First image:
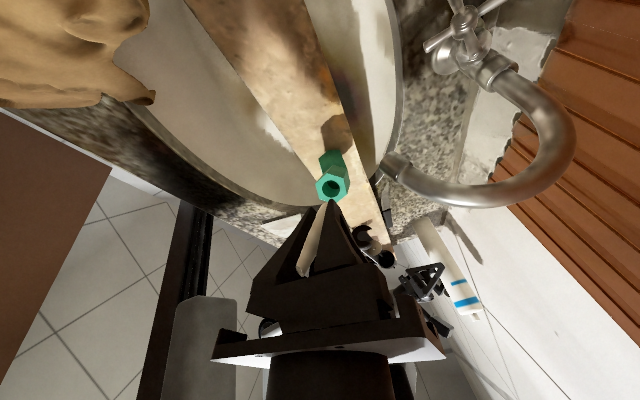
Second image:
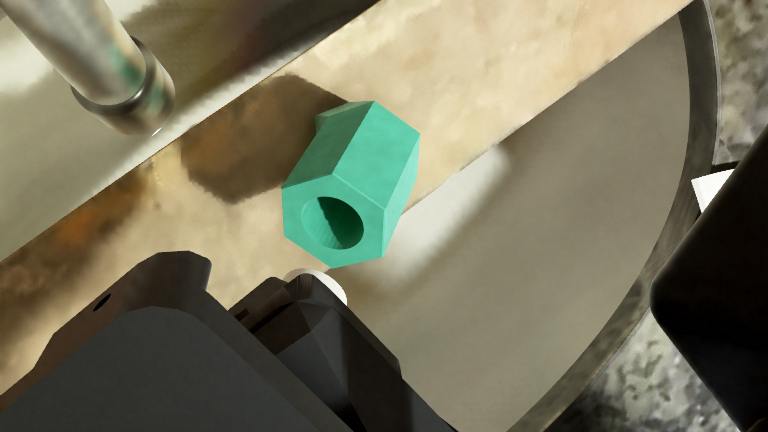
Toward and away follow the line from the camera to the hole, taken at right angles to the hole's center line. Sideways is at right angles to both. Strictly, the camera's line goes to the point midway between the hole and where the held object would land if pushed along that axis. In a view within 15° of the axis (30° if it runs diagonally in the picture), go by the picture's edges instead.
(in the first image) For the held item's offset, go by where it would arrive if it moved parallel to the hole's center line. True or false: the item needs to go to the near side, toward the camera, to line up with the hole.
True
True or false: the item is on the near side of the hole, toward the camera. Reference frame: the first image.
False
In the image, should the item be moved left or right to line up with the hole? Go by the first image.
Left
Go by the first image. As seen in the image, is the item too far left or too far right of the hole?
Too far right
